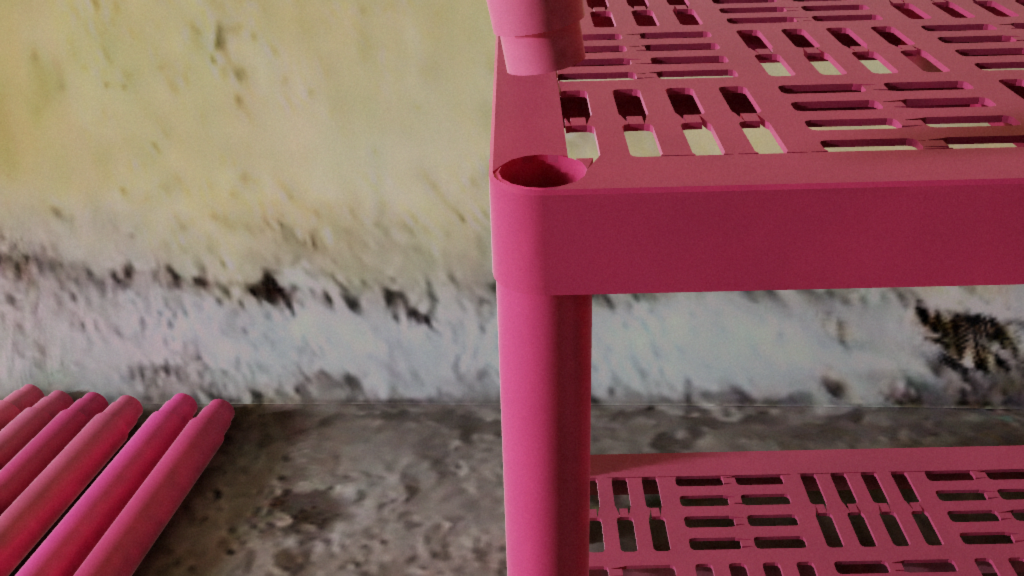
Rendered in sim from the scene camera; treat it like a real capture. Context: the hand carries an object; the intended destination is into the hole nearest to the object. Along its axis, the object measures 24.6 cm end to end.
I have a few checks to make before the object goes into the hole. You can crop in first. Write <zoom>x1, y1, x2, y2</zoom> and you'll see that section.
<zoom>380, 0, 680, 300</zoom>
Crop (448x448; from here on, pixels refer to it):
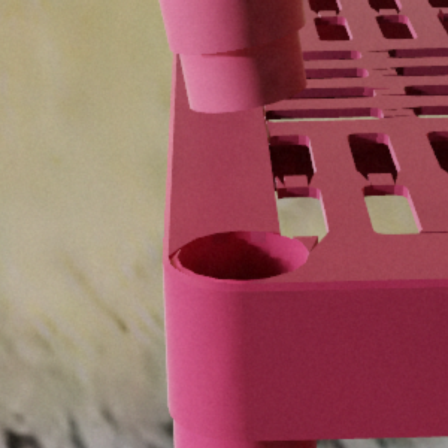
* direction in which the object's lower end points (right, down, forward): [0.19, 0.89, 0.42]
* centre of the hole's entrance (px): (243, 255)
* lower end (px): (248, 94)
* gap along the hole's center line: 28 mm
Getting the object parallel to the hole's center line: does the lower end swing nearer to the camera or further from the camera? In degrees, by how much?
further, 2°
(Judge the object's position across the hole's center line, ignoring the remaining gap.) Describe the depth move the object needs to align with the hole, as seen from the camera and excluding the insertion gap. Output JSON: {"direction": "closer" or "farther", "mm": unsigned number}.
{"direction": "farther", "mm": 6}
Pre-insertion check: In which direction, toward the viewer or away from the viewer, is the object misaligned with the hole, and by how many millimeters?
Toward the viewer, 6 mm
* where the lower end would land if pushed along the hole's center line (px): (249, 270)
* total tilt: 10°
